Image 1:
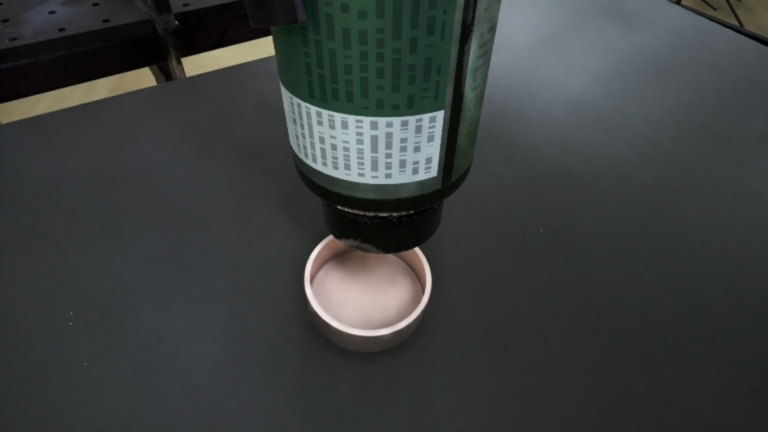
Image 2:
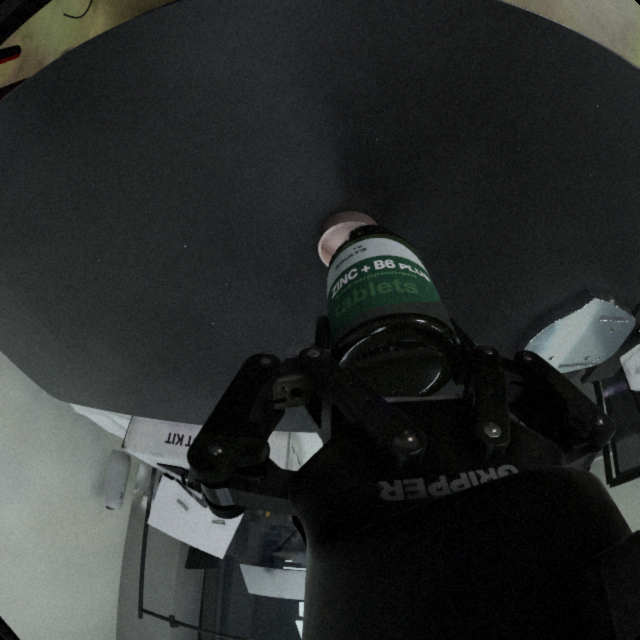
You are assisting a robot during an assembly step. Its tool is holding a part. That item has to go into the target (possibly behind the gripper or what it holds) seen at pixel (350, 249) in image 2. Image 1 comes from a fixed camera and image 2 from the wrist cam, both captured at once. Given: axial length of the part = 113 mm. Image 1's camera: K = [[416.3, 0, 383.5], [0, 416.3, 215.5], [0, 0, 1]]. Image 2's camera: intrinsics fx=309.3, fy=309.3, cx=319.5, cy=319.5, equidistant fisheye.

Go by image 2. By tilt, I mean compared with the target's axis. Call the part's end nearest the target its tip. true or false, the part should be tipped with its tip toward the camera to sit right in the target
true
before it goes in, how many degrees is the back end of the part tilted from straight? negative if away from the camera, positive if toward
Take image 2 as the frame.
+9°
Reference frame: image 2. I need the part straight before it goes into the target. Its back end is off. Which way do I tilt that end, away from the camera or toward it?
Away from the camera.
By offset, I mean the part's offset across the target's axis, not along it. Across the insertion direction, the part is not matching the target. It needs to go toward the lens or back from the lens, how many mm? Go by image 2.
Back from the lens, 10.2 mm.
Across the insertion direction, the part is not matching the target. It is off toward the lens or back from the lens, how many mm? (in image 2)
Toward the lens, 10.2 mm.
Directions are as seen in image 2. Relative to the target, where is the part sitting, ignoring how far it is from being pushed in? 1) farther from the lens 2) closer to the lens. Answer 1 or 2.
2
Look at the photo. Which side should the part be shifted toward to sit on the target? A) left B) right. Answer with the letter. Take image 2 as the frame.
A
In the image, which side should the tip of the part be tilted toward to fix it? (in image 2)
Right
